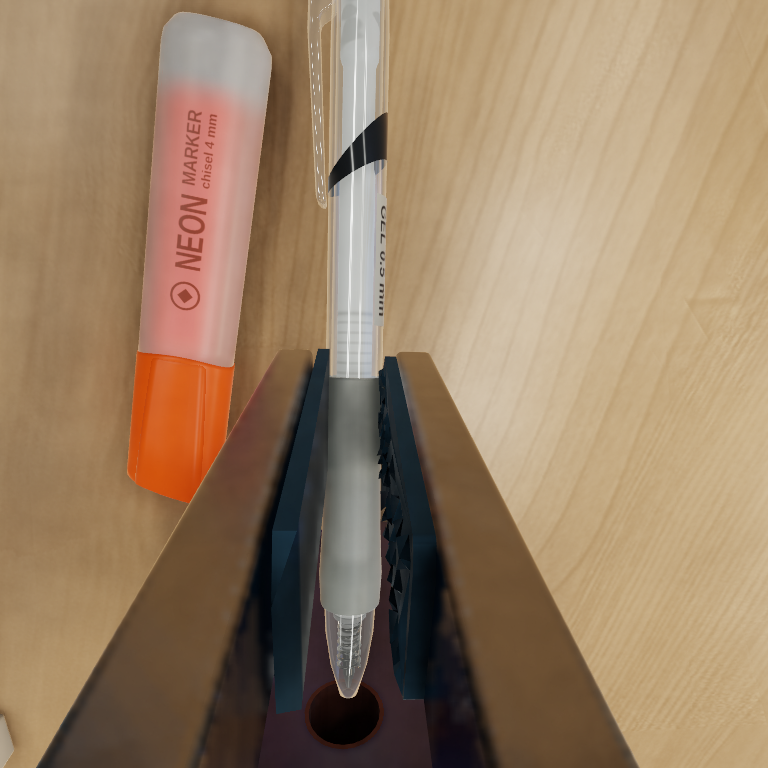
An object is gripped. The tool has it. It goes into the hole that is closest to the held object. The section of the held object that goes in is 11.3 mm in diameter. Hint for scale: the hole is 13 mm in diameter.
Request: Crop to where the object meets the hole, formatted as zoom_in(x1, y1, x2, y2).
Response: zoom_in(170, 418, 520, 768)
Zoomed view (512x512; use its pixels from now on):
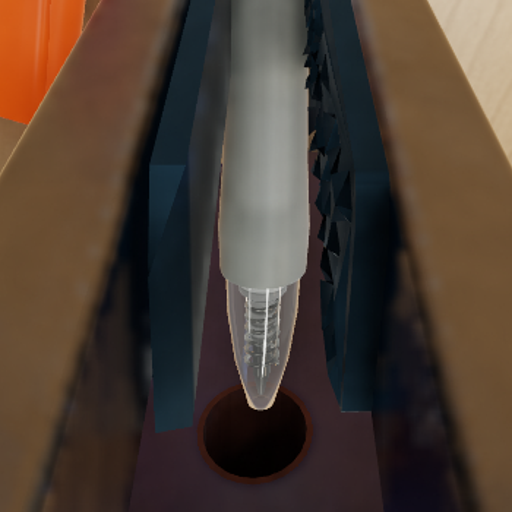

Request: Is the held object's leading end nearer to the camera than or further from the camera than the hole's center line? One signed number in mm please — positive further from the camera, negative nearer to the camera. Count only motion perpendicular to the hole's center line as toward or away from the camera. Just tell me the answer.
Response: 2

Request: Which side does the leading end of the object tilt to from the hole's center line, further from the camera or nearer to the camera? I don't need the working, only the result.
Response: Nearer

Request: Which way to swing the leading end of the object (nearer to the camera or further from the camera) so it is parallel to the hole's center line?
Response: Further

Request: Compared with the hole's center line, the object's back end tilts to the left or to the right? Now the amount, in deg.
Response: 0 degrees

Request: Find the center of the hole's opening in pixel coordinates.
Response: [255, 429]

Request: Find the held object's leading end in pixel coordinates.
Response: [260, 401]

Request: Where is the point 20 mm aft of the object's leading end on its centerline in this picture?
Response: [263, 249]

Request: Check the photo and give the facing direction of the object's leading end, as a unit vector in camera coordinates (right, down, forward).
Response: [-0.02, 1.00, 0.07]

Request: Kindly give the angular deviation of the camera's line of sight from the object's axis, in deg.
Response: 56

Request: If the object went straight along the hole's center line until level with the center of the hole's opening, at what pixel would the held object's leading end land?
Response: [260, 414]

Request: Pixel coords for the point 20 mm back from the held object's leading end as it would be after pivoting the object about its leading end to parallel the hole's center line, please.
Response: [262, 271]
